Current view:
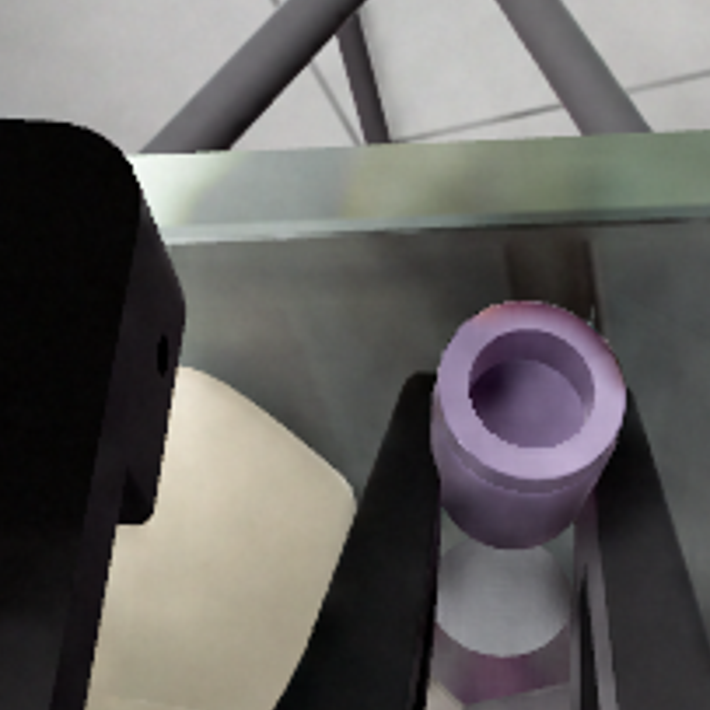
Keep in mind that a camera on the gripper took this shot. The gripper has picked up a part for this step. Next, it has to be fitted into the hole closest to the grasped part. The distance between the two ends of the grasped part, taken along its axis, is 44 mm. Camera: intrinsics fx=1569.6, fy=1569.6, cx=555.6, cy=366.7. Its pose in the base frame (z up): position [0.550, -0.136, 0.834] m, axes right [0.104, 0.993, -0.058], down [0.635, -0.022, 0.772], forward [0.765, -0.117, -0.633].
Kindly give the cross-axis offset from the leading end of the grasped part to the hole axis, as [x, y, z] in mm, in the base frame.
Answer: [0.0, -0.1, 1.5]

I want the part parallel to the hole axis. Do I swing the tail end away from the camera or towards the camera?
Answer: Away

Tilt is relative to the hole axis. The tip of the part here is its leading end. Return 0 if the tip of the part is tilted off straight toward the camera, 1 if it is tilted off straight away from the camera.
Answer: 1

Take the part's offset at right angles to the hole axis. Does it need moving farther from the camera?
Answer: No.

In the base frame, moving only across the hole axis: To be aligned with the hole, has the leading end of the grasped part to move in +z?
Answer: Yes

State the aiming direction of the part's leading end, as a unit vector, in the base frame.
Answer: [0.88, -0.18, -0.44]

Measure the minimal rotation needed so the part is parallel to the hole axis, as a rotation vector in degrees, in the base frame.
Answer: [-4, -26, 2]
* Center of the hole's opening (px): (500, 591)
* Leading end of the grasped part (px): (509, 483)
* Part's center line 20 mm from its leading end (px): (518, 446)
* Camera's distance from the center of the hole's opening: 16.4 cm
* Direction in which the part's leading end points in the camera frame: [-0.06, 0.22, 0.97]
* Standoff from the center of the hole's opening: 17.4 mm
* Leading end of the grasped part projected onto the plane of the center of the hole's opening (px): (502, 579)
